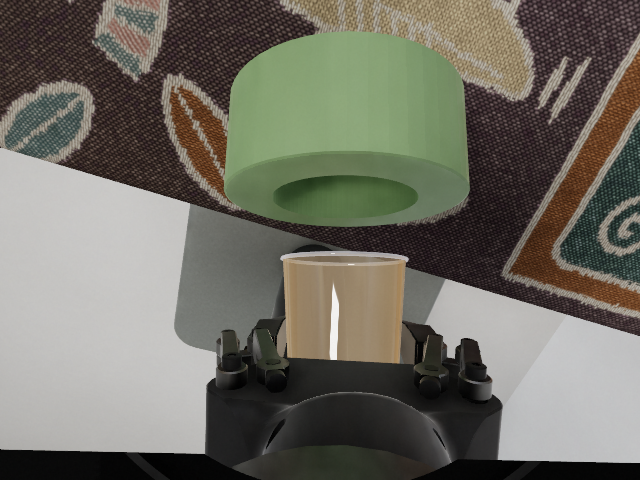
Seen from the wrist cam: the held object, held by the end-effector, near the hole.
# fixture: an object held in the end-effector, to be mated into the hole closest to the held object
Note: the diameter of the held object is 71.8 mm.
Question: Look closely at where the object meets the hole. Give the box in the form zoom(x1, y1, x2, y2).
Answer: zoom(150, 110, 430, 390)
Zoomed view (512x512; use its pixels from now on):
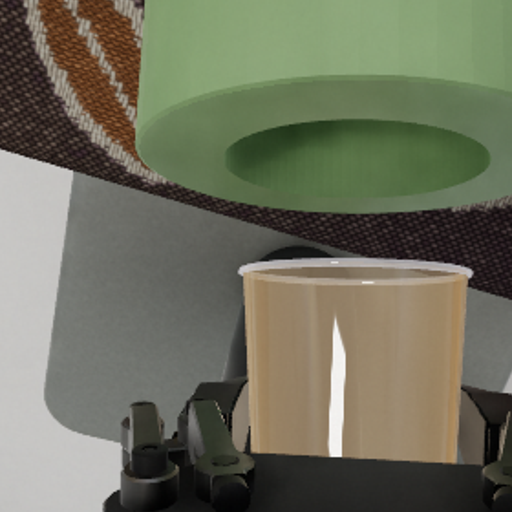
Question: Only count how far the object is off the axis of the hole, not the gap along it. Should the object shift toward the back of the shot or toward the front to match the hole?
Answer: Toward the front
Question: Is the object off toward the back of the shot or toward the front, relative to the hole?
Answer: Toward the back
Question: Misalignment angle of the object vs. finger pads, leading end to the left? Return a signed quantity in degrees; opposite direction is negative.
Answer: 1
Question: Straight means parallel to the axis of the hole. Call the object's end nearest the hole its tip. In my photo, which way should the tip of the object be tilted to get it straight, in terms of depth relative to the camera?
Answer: Away from the camera
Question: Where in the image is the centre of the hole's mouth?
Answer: [355, 166]
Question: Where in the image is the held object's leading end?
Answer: [354, 270]
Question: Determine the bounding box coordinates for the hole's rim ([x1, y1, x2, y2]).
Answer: [223, 119, 490, 198]
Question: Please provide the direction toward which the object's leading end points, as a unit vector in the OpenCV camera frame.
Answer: [0.02, -0.99, 0.14]
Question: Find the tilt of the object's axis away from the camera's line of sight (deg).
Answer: 85 deg
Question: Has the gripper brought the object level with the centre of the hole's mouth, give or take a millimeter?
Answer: No
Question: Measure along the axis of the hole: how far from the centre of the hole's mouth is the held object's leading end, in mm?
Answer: 26.4 mm
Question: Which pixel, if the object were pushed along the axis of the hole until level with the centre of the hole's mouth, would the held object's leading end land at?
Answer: [355, 187]
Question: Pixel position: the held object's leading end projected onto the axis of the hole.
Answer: [354, 257]
